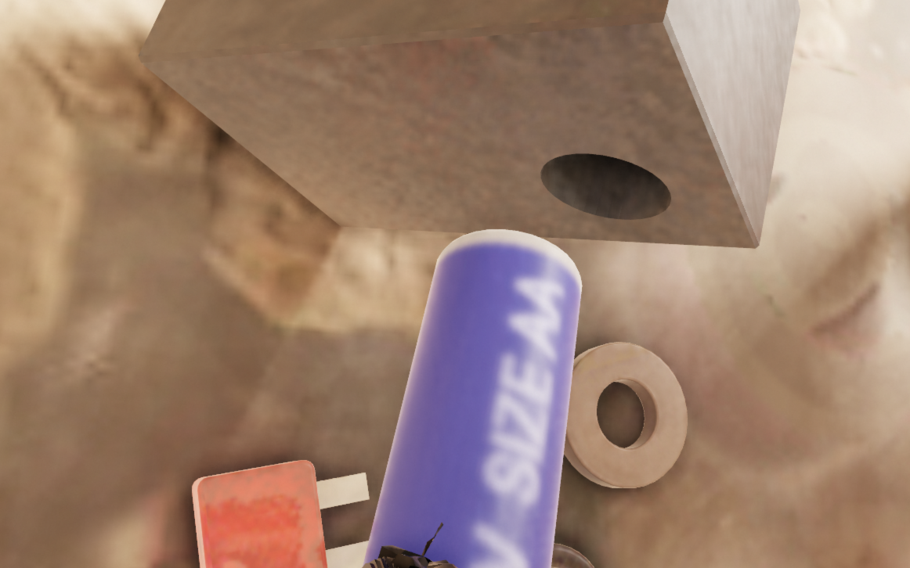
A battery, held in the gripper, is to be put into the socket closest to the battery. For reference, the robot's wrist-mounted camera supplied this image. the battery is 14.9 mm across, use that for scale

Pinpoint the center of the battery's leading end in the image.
x=511, y=263
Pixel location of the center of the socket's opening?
x=604, y=188
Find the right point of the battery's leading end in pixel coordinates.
x=576, y=275
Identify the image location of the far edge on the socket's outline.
x=595, y=215
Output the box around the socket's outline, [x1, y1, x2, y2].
[540, 153, 670, 219]
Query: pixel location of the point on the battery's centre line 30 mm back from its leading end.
x=461, y=547
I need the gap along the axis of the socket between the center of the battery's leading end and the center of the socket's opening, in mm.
15.5 mm
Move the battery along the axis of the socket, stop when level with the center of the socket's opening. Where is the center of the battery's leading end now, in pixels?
x=547, y=135
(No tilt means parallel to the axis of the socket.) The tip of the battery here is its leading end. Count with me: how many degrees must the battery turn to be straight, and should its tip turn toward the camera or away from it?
17.2 degrees, toward the camera.
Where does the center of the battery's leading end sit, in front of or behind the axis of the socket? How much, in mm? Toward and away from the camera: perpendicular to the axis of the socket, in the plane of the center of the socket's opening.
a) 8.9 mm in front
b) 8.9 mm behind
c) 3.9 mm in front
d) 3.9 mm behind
a
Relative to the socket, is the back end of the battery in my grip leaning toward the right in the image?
Yes
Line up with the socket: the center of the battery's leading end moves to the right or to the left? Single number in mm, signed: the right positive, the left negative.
7.8
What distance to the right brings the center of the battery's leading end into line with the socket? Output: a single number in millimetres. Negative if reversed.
7.8
